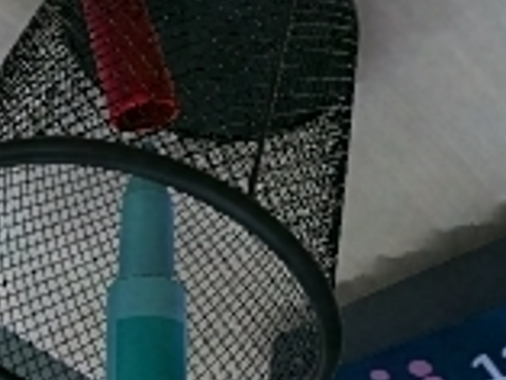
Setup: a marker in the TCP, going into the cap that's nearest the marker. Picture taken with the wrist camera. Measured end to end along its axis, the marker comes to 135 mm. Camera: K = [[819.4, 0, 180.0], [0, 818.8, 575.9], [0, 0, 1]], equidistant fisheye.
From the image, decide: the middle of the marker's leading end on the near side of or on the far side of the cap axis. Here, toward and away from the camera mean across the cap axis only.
Near side
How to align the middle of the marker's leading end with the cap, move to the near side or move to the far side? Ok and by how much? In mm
8.9 mm to the far side
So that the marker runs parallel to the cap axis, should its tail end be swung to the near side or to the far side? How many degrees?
9° to the far side
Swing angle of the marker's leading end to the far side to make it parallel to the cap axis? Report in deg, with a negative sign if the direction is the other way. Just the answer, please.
-9
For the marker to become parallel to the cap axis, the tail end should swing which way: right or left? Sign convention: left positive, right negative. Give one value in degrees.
-13
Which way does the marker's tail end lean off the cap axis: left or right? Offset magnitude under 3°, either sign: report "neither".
Left
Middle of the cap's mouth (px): [145, 116]
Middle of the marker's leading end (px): [147, 144]
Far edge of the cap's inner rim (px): [148, 128]
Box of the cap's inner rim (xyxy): [116, 102, 174, 130]
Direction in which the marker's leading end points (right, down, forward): [-0.01, -1.00, 0.03]
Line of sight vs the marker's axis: 58°
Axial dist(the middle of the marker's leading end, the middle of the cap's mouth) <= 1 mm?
No
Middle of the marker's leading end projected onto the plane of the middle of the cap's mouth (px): [136, 101]
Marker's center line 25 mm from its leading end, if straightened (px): [175, 246]
